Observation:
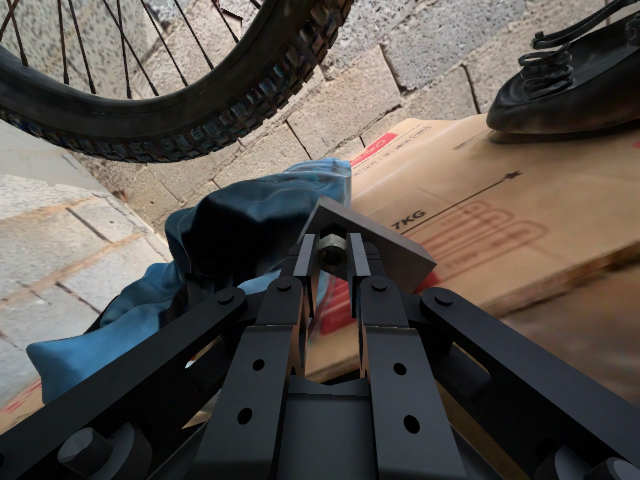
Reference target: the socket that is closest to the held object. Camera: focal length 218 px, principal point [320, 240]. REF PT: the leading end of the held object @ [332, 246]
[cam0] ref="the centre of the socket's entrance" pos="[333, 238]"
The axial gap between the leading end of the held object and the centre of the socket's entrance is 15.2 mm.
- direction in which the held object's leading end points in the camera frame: [0.05, -0.48, 0.87]
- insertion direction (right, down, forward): [0.04, -0.42, 0.91]
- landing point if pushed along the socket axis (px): [332, 235]

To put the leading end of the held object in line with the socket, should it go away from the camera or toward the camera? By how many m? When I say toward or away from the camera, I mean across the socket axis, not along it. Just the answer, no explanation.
away, 0.0017 m

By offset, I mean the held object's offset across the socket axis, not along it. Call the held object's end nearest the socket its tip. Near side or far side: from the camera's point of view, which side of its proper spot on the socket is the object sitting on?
Near side

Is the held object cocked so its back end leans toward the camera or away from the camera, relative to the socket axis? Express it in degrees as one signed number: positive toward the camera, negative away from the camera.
-4
